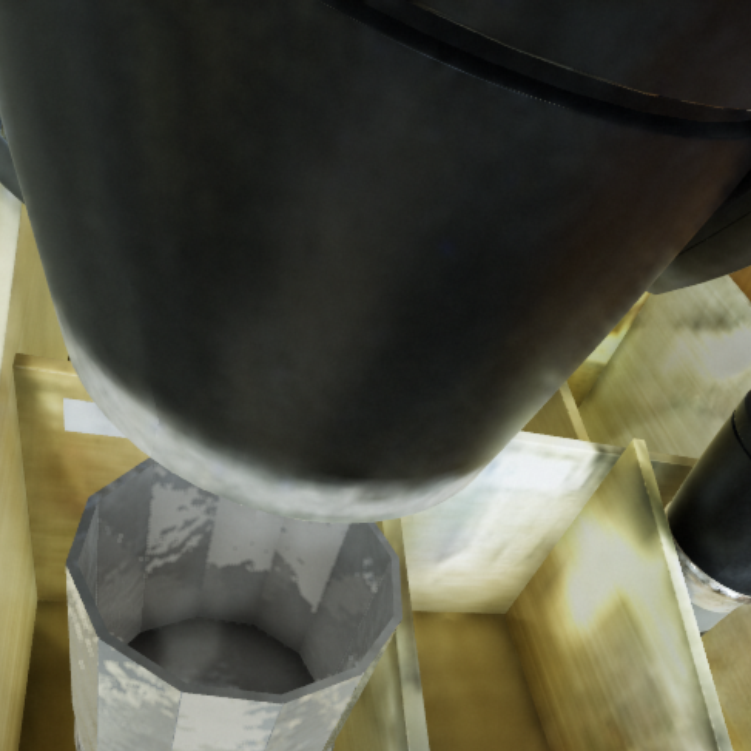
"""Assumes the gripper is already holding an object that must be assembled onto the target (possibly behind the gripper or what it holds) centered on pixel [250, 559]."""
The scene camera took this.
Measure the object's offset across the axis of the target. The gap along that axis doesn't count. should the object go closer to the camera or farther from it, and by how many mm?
closer to the camera, 2.2 mm
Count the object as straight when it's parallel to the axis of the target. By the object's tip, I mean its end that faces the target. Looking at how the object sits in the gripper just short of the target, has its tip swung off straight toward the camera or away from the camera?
Its tip has swung 8.1° away from the camera.
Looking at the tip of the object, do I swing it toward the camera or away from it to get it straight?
Toward
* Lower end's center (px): (305, 348)
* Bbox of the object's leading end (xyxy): [61, 203, 499, 528]
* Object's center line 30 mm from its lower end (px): (383, 66)
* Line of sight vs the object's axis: 49.9°
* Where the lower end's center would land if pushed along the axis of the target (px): (254, 549)
